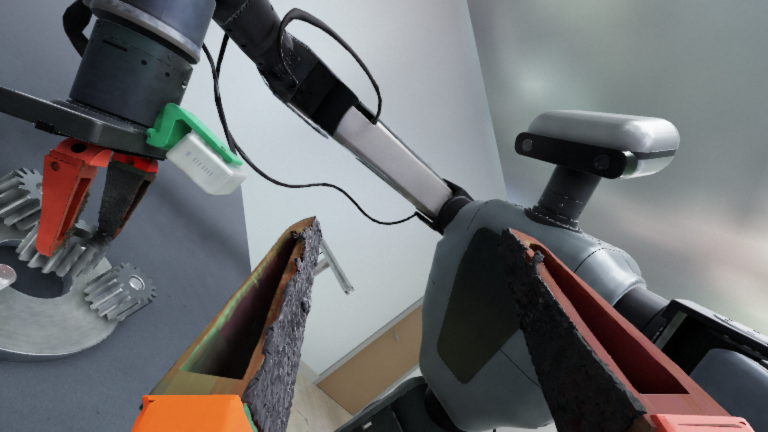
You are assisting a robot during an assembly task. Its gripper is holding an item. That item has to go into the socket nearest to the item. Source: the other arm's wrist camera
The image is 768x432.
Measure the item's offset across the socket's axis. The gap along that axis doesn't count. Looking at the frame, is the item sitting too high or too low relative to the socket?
Too low

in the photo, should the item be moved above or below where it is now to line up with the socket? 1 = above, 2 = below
1

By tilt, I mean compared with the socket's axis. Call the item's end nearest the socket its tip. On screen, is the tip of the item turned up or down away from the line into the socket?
down
